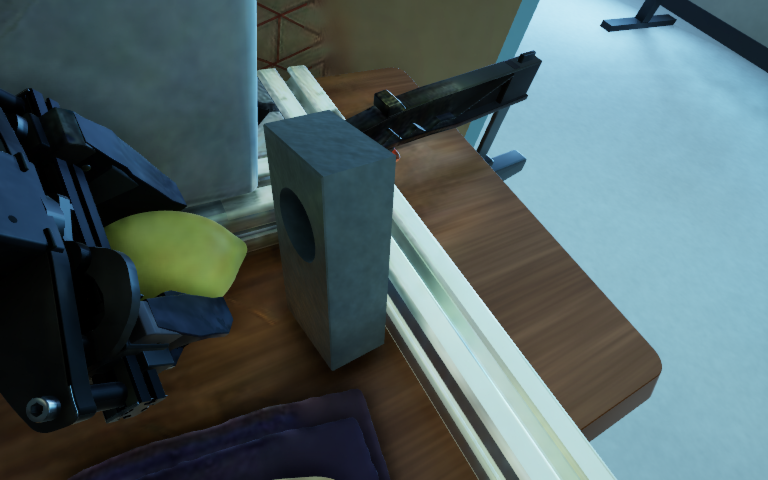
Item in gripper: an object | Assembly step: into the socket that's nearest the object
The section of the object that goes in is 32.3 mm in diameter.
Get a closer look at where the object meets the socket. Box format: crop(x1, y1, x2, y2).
crop(120, 100, 380, 360)
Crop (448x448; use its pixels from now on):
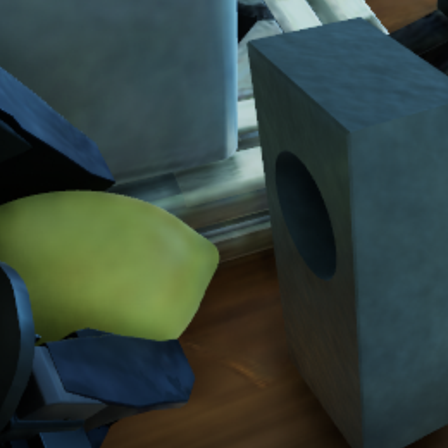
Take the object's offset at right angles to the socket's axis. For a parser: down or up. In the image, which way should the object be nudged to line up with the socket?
up
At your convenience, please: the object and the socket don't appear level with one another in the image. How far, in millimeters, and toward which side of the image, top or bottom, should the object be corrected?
Toward the top, 2 mm
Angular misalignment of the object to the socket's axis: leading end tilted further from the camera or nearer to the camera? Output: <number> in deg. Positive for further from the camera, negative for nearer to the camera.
11
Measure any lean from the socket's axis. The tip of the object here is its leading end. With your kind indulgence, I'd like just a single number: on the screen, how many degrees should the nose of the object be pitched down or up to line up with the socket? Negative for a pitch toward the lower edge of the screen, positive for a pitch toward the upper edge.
+5°
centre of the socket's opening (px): (304, 216)
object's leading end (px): (217, 253)
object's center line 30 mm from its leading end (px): (82, 287)
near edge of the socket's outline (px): (327, 208)
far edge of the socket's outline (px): (285, 223)
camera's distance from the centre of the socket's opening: 19.3 cm
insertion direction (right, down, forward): [0.82, -0.33, 0.47]
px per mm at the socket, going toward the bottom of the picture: 4.1
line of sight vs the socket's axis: 72°
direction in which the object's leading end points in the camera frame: [0.74, -0.23, 0.64]
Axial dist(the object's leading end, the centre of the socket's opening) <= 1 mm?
no
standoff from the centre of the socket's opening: 0.023 m
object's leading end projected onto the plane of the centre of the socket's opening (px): (308, 222)
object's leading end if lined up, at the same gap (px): (214, 247)
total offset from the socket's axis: 0.002 m
